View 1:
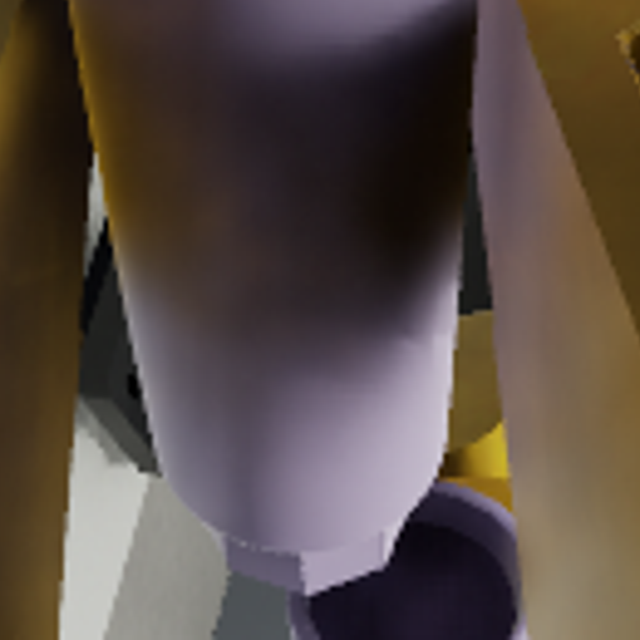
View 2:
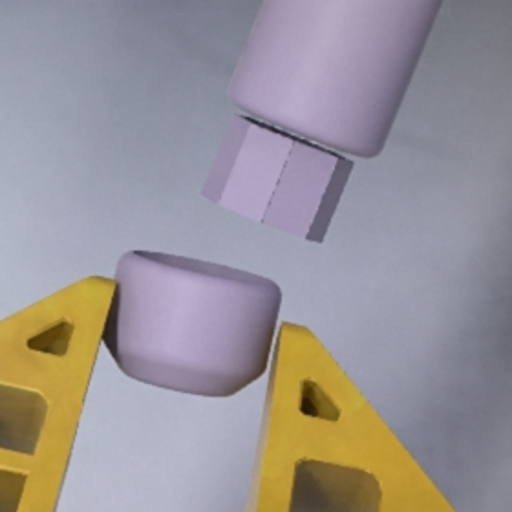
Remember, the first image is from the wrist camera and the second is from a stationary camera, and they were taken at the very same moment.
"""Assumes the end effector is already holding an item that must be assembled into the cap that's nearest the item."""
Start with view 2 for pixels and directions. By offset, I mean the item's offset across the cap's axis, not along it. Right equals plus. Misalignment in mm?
6.0 mm
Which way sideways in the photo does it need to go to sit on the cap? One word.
left
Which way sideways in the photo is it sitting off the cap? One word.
right
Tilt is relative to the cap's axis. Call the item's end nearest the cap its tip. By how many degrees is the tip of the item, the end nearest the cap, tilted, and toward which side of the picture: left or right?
10° to the left
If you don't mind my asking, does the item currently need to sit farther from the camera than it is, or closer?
closer
